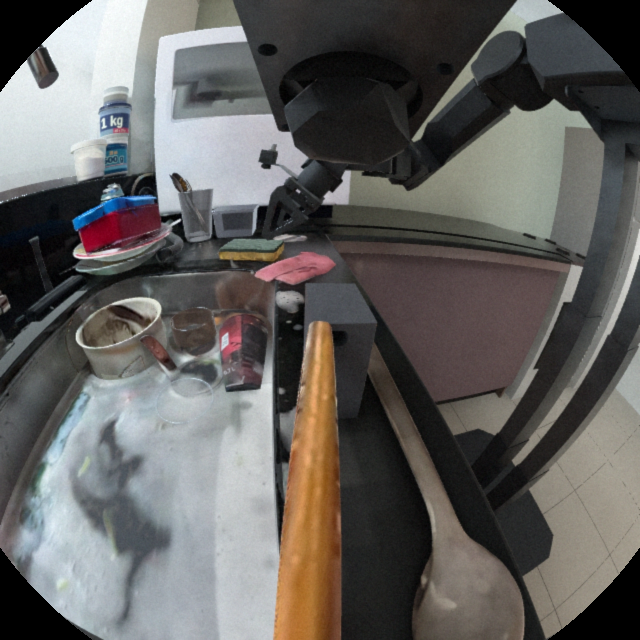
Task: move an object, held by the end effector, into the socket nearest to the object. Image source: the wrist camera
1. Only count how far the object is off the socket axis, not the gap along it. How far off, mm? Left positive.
5.7 mm
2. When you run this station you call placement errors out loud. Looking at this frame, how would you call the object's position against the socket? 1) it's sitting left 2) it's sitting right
1
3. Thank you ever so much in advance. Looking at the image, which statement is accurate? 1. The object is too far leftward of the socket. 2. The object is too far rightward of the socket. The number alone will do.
1
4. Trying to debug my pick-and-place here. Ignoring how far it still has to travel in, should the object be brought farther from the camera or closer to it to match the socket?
Farther
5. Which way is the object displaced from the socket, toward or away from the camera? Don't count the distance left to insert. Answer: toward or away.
toward
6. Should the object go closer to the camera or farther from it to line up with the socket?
Farther
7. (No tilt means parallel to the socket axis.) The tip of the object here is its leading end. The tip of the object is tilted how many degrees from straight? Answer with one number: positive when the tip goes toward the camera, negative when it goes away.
+3°
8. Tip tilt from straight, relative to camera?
3° toward the camera.
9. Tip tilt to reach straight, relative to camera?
3° away from the camera.
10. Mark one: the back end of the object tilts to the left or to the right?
left
